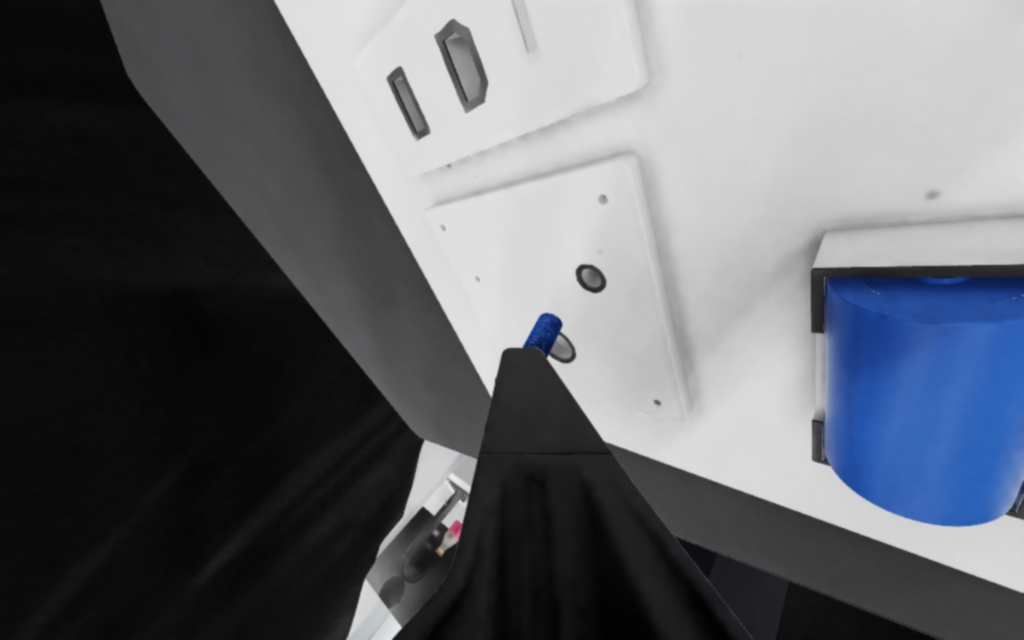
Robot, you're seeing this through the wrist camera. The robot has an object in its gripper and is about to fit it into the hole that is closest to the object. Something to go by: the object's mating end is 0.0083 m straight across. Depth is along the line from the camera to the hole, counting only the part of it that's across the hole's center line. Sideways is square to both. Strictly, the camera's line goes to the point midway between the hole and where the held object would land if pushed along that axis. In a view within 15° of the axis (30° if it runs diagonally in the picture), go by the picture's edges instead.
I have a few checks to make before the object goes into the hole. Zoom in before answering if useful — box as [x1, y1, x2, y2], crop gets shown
[490, 220, 650, 380]
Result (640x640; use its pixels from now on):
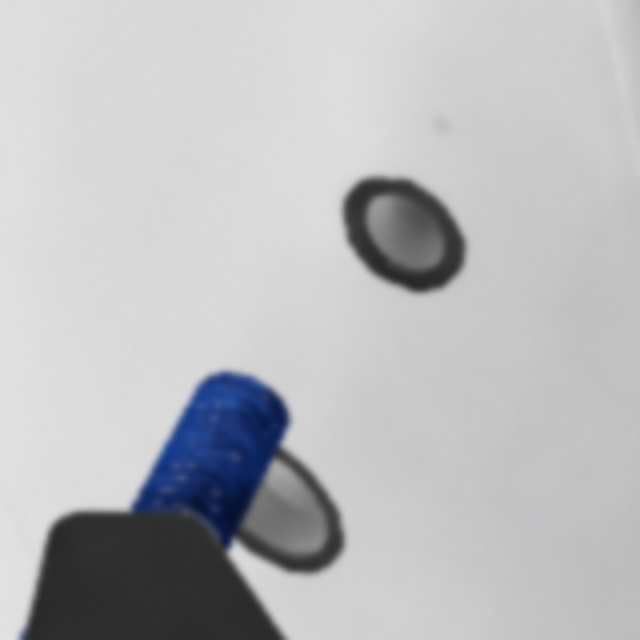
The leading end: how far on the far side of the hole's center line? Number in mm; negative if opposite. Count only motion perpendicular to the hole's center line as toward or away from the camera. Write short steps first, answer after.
Leading end at [243, 404], hole at [401, 235]
Gap along the axis ≈ 29.2 mm
Pushed straight in, it lands at [420, 223]
Its miss has a component of 21.3 px toward the camera
Scale that way ≈ 7.81 px/mm
Offset = 21.3 / 7.81 = 2.7 mm
Final answer: -2.7
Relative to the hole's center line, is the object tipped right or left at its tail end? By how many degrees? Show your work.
Leading end at [243, 404]
10 mm back along its center line: [196, 492]
If it were straight, that would be at [172, 477]
The difference has a component of 27.5 px right
At about 12.72 px/mm, that's 27.5 / 12.72 = 2.2 mm
Its tail end leans asin(2.2 / 10) = 13° that way, so its leading end points left
Final answer: Right, 13°
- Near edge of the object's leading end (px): [266, 380]
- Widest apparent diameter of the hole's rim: 93 px
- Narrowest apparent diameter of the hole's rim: 67 px
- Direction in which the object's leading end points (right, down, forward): [0.44, -0.70, 0.57]
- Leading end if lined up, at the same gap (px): [226, 413]
